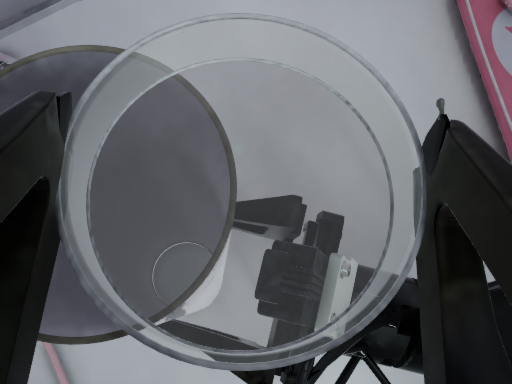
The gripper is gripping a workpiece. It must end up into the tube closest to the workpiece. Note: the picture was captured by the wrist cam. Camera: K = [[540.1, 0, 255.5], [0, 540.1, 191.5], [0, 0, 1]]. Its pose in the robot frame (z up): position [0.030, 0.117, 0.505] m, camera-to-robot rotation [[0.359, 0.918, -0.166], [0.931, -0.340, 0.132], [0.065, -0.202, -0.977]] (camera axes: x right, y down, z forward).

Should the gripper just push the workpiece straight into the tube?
Not yet. Tilt the workpiece's back end 5 degrees toward the bottom of the picture, pivoting on its leading end. Shift the workpiece 33 mm to the left and 3 mm toward the top of the picture. Then guide it straight in.

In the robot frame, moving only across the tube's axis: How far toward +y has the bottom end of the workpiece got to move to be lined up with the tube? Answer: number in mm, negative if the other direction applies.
-30

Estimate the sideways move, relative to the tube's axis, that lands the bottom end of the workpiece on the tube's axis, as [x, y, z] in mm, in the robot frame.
[-14.9, -30.0, 0.0]

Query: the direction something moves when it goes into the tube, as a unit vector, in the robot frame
[0.00, 0.00, -1.00]

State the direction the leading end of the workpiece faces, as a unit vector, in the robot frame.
[0.08, -0.02, -1.00]
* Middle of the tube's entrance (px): [83, 185]
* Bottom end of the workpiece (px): [242, 194]
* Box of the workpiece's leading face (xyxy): [86, 59, 393, 354]
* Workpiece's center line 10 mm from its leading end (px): [243, 179]
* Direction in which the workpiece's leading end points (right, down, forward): [-0.06, 0.28, 0.96]
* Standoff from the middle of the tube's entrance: 8 mm
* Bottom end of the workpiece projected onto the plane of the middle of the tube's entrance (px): [240, 202]
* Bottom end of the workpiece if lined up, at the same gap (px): [73, 177]
